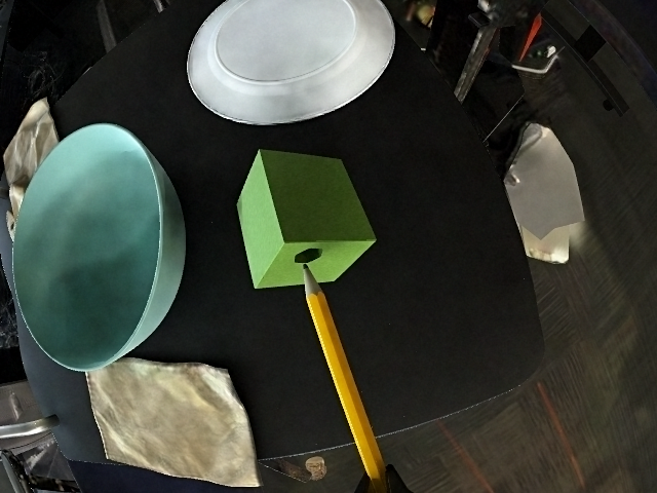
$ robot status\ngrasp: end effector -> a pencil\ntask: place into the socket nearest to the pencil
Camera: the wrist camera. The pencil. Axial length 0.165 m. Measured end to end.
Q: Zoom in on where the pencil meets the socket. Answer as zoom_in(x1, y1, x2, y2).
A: zoom_in(250, 200, 360, 310)
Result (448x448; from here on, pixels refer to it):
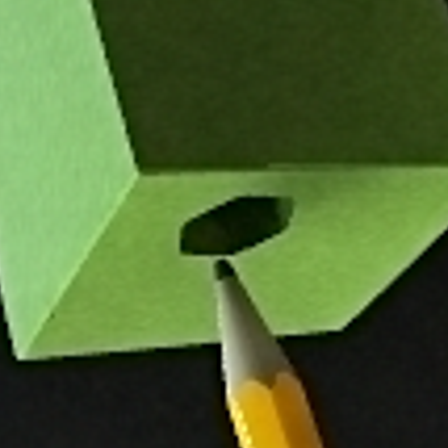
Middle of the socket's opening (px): (236, 226)
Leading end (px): (220, 259)
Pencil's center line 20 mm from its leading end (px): (280, 441)
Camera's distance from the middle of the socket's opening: 14.1 cm
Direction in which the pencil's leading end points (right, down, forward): [-0.32, -0.89, 0.34]
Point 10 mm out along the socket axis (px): (263, 310)
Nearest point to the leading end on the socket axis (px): (247, 260)
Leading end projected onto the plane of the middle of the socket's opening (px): (209, 225)
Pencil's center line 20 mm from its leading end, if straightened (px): (276, 437)
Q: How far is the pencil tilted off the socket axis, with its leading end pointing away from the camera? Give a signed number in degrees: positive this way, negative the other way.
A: -5.5
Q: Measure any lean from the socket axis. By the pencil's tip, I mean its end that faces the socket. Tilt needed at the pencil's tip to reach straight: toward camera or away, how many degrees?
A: Away, 5.5°
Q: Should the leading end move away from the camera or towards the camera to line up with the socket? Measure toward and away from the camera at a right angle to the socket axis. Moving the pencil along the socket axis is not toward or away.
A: Away
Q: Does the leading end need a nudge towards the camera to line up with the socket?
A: No
